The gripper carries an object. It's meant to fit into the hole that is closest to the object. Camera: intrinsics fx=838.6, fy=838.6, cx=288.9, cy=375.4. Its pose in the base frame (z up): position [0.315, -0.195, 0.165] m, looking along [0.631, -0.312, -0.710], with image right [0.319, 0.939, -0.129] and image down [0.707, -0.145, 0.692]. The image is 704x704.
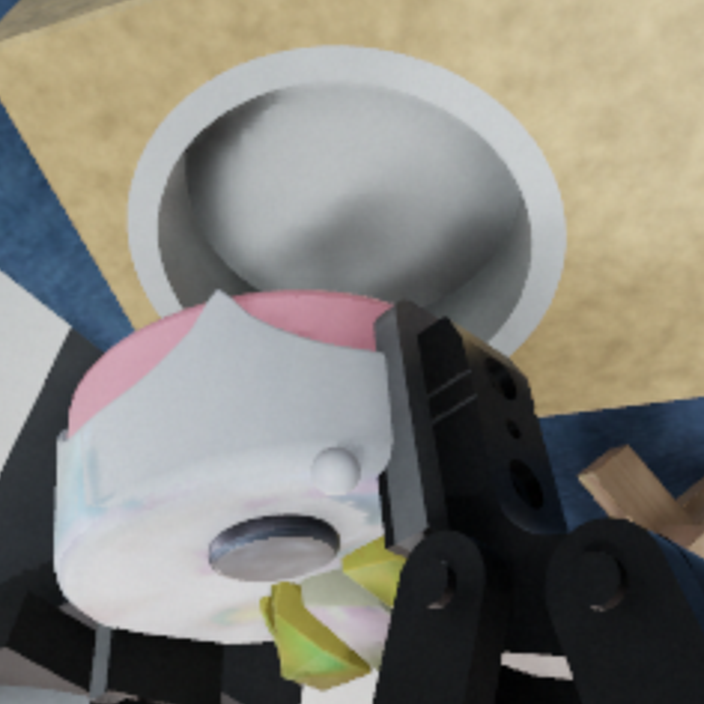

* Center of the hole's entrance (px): (339, 260)
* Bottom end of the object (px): (270, 410)
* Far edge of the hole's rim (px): (314, 388)
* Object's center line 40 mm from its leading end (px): (300, 640)
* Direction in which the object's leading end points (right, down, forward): [-0.12, -0.82, 0.55]
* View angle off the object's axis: 59 degrees
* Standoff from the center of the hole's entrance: 33.2 mm
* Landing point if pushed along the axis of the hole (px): (294, 291)
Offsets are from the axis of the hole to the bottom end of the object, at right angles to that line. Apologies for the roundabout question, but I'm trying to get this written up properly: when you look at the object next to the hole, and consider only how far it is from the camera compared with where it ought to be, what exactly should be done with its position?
Move it closer to the camera
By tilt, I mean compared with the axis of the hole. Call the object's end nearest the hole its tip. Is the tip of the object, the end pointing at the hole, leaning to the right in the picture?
No
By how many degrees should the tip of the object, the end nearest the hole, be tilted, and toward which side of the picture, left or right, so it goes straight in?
16° to the right
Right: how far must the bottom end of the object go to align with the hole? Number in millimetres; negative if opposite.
7.7
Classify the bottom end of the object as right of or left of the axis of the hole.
Left
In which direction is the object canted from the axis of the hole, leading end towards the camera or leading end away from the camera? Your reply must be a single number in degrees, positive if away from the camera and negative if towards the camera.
-10
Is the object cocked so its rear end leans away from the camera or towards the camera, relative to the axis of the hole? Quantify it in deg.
Away, 10 degrees
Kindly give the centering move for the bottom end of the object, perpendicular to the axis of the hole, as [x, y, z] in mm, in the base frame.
[-5.4, 11.0, 0.0]
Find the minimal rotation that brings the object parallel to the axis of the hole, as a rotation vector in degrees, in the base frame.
[10, -16, 0]
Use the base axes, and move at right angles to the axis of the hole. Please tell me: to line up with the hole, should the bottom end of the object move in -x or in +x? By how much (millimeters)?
-x, 5.4 mm
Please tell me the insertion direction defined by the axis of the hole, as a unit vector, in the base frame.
[0.00, 0.00, -1.00]
